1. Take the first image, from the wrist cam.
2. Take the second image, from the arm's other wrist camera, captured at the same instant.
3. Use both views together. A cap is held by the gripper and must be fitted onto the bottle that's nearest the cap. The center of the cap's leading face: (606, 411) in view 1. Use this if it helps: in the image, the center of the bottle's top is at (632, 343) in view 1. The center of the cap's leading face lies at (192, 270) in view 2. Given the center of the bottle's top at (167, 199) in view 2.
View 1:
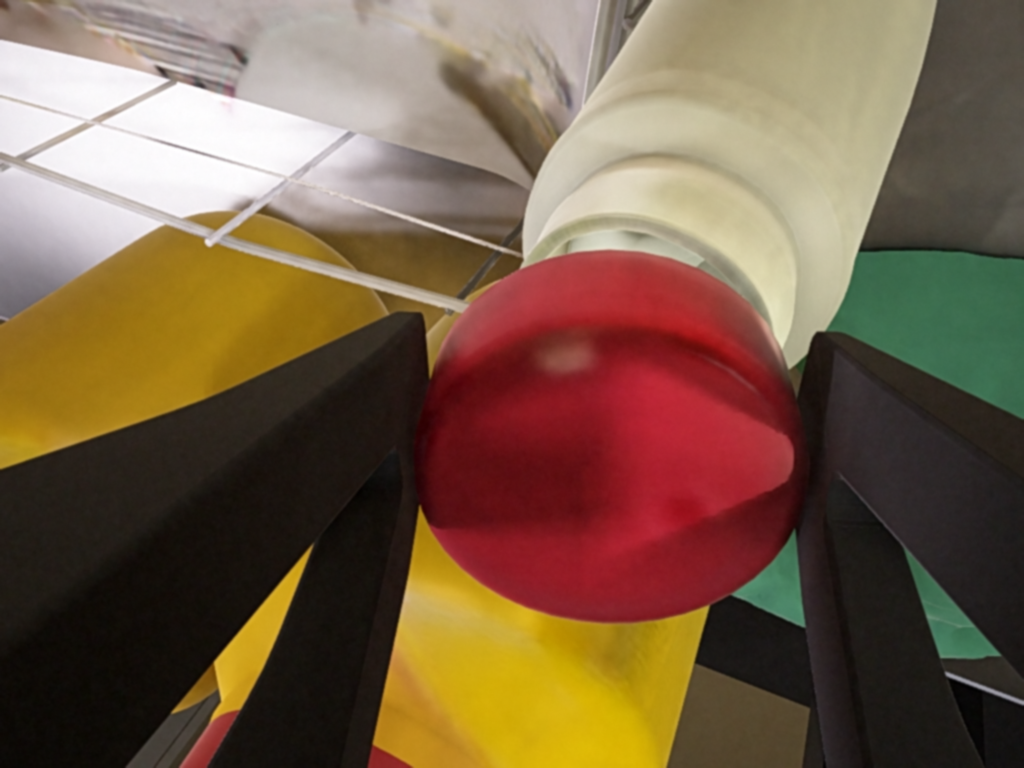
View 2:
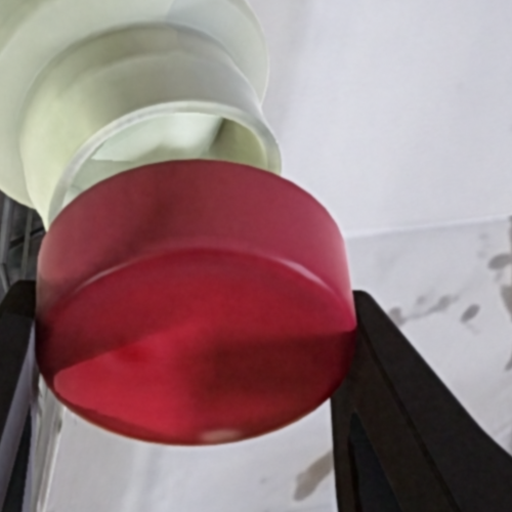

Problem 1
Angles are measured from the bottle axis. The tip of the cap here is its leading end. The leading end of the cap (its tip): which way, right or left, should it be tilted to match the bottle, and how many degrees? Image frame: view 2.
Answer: Left, 16°

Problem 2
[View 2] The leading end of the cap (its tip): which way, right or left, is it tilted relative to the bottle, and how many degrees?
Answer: Right, 16°
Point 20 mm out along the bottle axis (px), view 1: (580, 444)
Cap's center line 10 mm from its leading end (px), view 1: (606, 470)
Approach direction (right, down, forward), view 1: [0.37, -0.56, 0.74]
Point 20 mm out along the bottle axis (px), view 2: (215, 307)
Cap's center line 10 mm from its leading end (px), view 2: (194, 333)
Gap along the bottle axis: 14 mm
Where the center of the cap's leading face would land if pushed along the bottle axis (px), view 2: (161, 199)
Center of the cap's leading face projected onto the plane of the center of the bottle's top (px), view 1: (639, 345)

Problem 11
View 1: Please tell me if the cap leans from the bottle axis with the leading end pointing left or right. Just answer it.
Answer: Left
